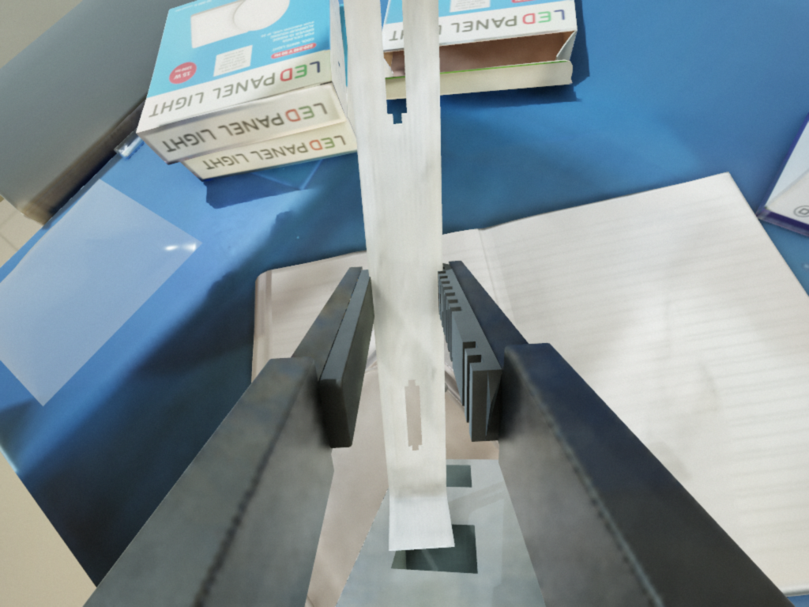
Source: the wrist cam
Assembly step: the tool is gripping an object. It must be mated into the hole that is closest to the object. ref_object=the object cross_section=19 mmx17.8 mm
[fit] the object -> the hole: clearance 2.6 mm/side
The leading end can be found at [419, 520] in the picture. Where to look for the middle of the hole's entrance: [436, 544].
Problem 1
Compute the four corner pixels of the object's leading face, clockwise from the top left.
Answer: [389, 497], [446, 493], [454, 546], [389, 550]
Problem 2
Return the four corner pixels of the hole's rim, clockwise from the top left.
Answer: [404, 522], [474, 525], [477, 573], [390, 568]
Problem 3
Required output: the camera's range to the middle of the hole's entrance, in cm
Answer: 13.1 cm
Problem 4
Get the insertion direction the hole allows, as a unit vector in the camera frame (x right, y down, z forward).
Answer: [0.05, 1.00, -0.07]
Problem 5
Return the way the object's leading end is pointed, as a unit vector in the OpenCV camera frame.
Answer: [0.05, 0.94, 0.35]
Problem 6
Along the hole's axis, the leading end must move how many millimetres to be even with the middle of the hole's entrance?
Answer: 7.5 mm
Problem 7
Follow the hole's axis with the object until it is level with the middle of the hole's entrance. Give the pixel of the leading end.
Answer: [421, 545]
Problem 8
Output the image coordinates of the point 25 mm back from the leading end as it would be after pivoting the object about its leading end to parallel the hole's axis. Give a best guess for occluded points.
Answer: [415, 438]
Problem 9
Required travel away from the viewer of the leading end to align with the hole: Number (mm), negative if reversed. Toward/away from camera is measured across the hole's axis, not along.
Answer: -0.2
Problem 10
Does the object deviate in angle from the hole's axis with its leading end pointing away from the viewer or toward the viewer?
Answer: away
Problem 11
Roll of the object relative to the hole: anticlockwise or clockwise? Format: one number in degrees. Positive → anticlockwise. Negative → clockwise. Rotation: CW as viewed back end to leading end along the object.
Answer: 9
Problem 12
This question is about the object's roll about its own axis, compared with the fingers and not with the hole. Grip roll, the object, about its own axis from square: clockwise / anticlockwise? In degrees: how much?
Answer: 1° anticlockwise
